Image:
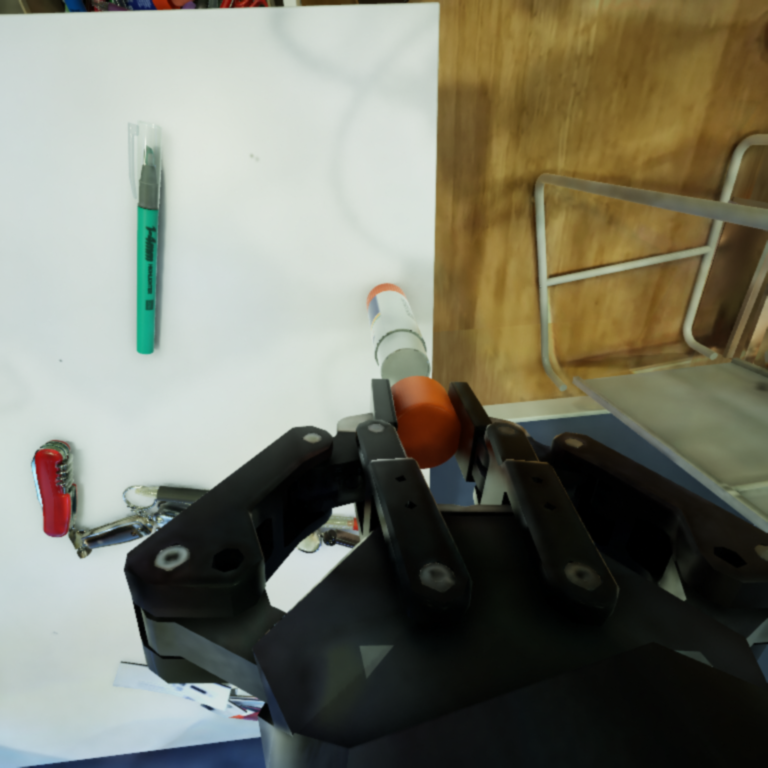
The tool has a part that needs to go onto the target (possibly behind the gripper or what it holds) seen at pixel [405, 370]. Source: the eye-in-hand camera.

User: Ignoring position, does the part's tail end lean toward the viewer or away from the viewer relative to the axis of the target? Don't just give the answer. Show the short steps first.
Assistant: Leading end at (415, 406)
20 mm back along its center line: (422, 431)
If it were straight, that would be at (424, 436)
The difference has a component of 5.1 px toward the viewer
At about 2.17 px/mm, that's 5.1 / 2.17 = 2.4 mm
Its tail end leans asin(2.4 / 20) = 7° that way, so its leading end points away from the viewer
Answer: Toward
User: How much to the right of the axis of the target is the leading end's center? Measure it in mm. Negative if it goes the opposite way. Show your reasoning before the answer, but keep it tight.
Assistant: Leading end at (415, 406), target at (405, 370)
Gap along the axis ≈ 31.9 mm
Pushed straight on, it lands at (405, 370)
Its miss has a component of 0.0 px to the left
Scale that way ≈ 2.12 px/mm
Offset = 0.0 / 2.12 = 0.0 mm
Answer: 0.0
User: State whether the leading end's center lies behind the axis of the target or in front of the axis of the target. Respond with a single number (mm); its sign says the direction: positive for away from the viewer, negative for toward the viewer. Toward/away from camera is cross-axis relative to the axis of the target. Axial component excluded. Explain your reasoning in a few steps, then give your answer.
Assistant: Leading end at (415, 406), target at (405, 370)
Gap along the axis ≈ 31.9 mm
Pushed straight on, it lands at (405, 370)
Its miss has a component of 0.9 px toward the viewer
Scale that way ≈ 1.85 px/mm
Offset = 0.9 / 1.85 = 0.5 mm
Answer: -0.5
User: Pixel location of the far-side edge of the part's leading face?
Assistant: (423, 434)
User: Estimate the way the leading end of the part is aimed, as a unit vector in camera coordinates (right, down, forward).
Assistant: [-0.06, -0.40, 0.92]
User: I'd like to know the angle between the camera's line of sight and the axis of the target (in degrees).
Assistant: 29
